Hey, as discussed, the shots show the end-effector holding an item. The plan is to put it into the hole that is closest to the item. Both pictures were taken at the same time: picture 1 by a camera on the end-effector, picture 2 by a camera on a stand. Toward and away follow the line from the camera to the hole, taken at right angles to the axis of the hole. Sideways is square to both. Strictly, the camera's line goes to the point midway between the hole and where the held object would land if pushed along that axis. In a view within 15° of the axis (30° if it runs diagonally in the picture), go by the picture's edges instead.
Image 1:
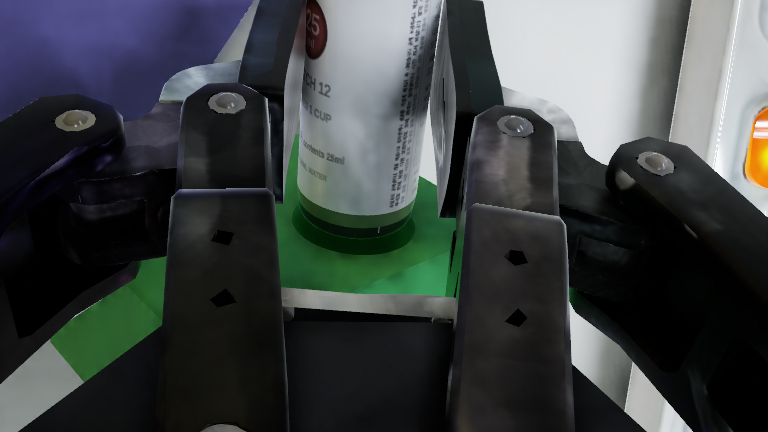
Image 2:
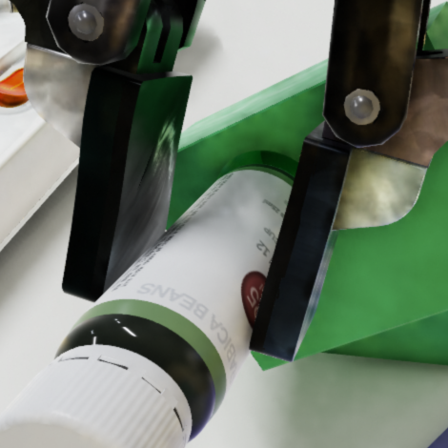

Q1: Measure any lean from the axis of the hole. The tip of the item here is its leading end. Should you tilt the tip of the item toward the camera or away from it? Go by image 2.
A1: toward
